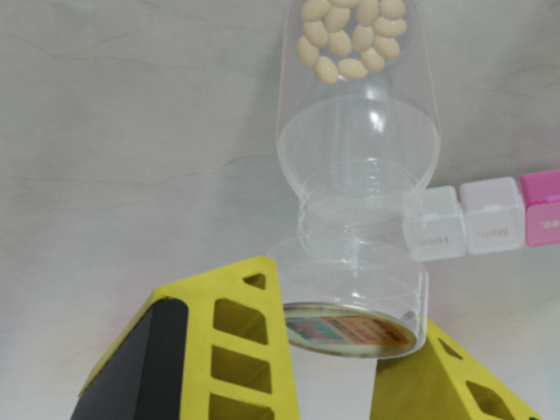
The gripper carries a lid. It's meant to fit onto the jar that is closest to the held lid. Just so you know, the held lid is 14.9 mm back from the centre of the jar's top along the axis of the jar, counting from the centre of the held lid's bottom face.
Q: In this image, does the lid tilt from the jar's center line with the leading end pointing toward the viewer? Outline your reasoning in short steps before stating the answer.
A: If it were straight, the lid would be seen about 62° from end-on
It's seen about 68° from end-on
Its rear end leans 68 - 62 = 6° away from the viewer, so its leading end points toward the viewer
So: yes

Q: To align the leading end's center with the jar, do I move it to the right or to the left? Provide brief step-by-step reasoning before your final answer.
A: Leading end at (346, 270), jar at (362, 241)
Gap along the axis ≈ 14.9 mm
Pushed straight on, it lands at (345, 217)
Its miss has a component of 16.6 px to the left
Scale that way ≈ 3.82 px/mm
Offset = 16.6 / 3.82 = 4.3 mm
So: right

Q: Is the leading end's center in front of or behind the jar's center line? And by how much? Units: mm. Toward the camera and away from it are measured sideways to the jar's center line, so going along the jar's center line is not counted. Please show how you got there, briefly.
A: Leading end at (346, 270), jar at (362, 241)
Gap along the axis ≈ 14.9 mm
Pushed straight on, it lands at (345, 217)
Its miss has a component of 23.9 px toward the viewer
Scale that way ≈ 2.05 px/mm
Offset = 23.9 / 2.05 = 11.7 mm
So: 11.7 mm in front
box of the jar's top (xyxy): [300, 206, 424, 271]
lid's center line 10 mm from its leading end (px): (341, 312)
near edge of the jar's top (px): (362, 205)
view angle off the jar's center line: 59°
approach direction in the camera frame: [-0.02, -0.74, 0.67]
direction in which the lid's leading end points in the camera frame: [0.12, -0.80, 0.59]
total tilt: 10°
